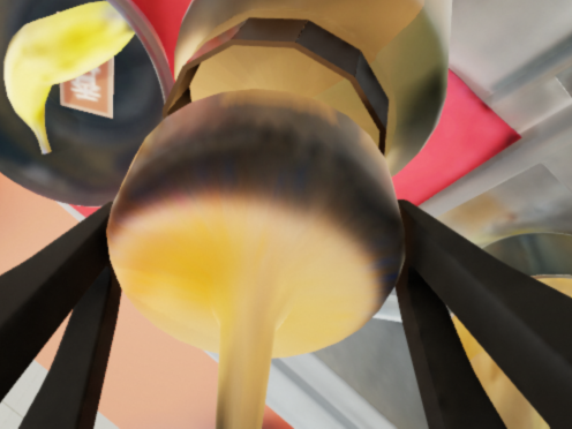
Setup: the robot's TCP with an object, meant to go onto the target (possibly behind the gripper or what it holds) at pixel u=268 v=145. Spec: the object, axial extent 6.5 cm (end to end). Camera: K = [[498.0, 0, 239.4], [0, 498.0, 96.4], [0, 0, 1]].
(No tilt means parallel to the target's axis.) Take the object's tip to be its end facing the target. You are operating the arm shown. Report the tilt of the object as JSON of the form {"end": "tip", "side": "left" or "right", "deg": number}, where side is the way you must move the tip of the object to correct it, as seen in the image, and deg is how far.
{"end": "tip", "side": "right", "deg": 14}
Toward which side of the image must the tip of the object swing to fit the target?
Right
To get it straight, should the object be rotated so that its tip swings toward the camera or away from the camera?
Toward the camera
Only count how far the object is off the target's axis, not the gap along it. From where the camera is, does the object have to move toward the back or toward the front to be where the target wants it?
front
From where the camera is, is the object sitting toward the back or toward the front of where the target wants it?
back
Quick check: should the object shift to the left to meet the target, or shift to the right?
It should shift to the left.
